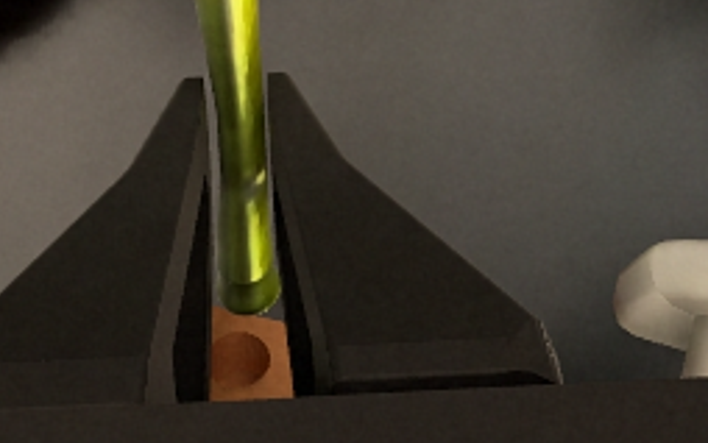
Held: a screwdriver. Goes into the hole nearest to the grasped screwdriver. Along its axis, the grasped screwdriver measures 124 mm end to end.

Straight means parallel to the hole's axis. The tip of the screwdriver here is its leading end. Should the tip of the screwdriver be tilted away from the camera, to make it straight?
Yes

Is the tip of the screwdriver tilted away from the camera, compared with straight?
No

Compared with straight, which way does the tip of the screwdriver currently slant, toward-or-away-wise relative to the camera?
Toward the camera

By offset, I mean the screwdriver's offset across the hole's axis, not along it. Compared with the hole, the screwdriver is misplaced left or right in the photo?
Right

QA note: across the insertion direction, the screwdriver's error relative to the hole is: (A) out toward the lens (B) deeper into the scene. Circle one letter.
A

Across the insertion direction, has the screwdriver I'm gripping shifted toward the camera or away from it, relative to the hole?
It has shifted toward the camera.
